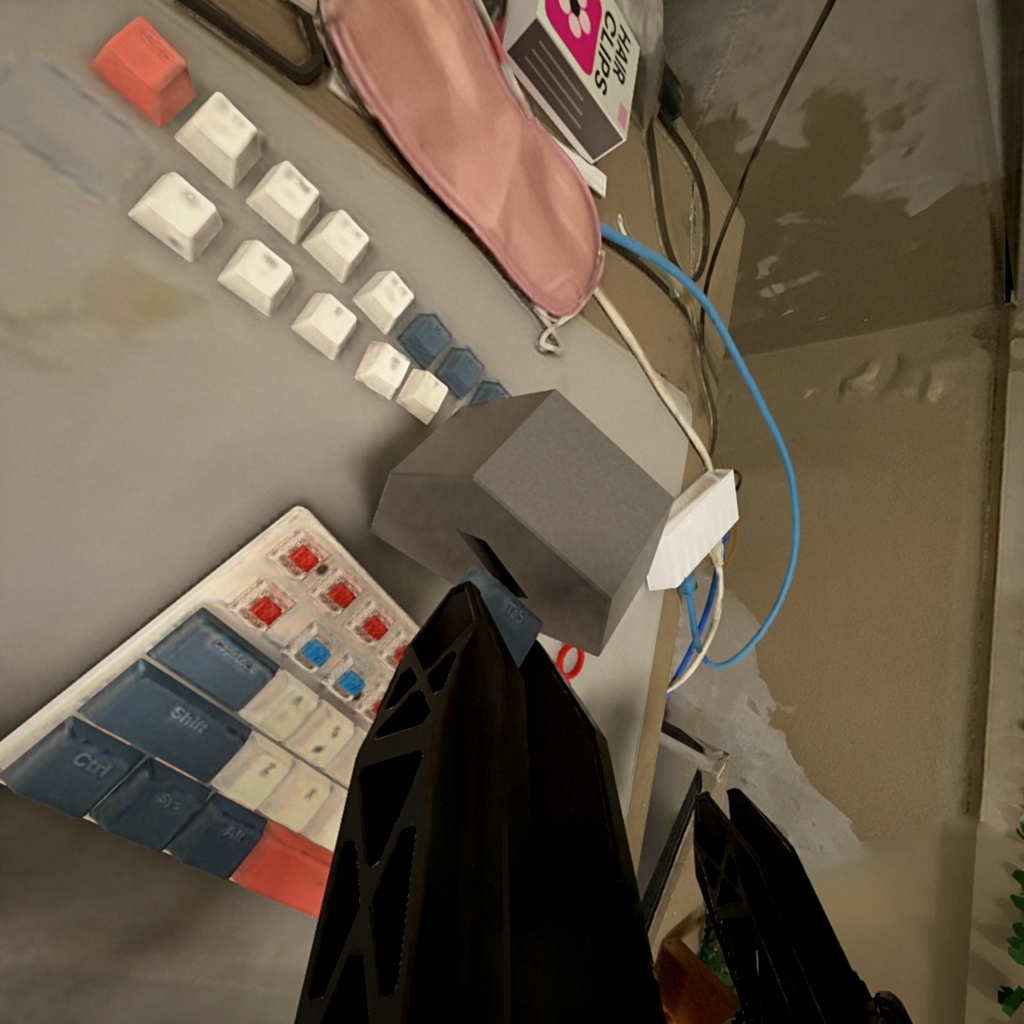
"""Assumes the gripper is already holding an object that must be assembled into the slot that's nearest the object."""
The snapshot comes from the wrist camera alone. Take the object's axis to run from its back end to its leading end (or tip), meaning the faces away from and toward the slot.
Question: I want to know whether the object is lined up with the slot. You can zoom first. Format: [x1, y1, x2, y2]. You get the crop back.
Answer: [390, 450, 620, 680]
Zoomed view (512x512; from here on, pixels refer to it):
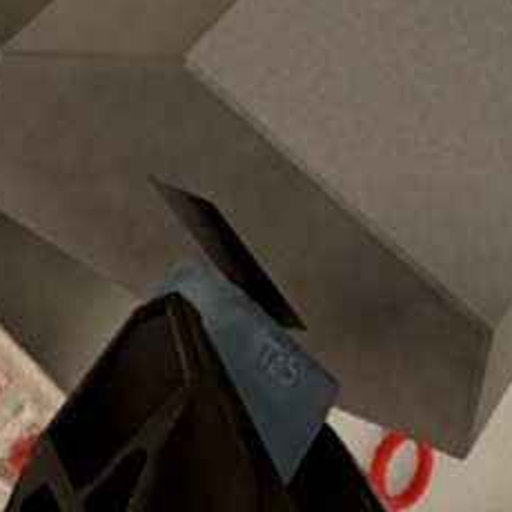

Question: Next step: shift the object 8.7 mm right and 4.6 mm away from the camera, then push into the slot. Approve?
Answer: No. That move goes the wrong way. Swing the object's back end 4° left and 7° towards the camera, pivoting on its leading end. Move the object 8.7 mm left and 4.6 mm away from the camera. Then guide it straight in.
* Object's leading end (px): (275, 324)
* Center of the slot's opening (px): (234, 261)
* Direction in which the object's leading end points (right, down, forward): [0.55, -0.77, 0.32]
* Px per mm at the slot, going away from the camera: 2.5
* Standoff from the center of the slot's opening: 4.4 mm
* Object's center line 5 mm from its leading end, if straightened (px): (250, 357)
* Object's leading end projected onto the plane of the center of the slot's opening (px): (296, 296)
